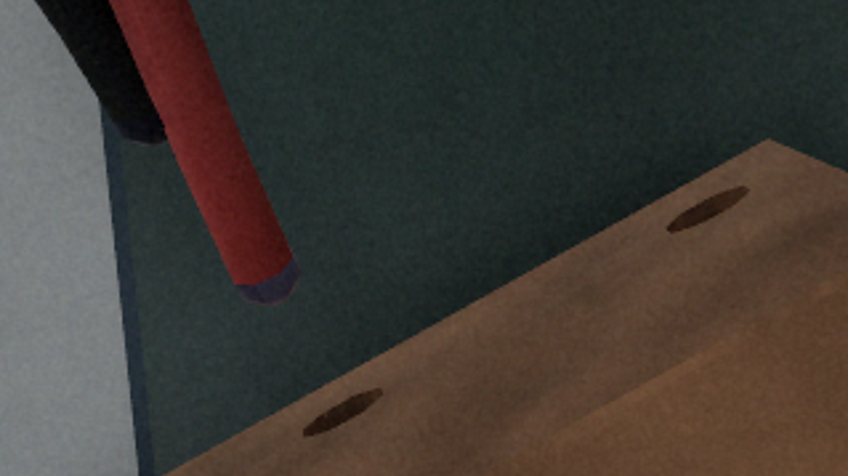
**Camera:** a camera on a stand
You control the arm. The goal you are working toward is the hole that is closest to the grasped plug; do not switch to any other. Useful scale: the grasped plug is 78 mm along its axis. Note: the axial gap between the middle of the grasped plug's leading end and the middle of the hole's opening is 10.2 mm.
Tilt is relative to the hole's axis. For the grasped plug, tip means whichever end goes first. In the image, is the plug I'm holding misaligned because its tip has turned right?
No
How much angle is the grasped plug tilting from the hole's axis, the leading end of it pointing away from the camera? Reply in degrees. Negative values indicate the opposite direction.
19
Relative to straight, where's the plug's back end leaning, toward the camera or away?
It's leaning toward the camera.
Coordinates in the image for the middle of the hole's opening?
[342, 412]
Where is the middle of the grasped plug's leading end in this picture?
[278, 297]
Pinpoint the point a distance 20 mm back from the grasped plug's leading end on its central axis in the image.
[161, 69]
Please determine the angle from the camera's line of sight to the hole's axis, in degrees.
78°
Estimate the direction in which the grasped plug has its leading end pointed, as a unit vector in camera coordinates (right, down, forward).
[0.31, 0.68, 0.66]
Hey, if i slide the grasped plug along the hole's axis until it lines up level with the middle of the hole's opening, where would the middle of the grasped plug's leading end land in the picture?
[345, 412]
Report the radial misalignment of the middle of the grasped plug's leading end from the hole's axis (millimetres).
0.4 mm
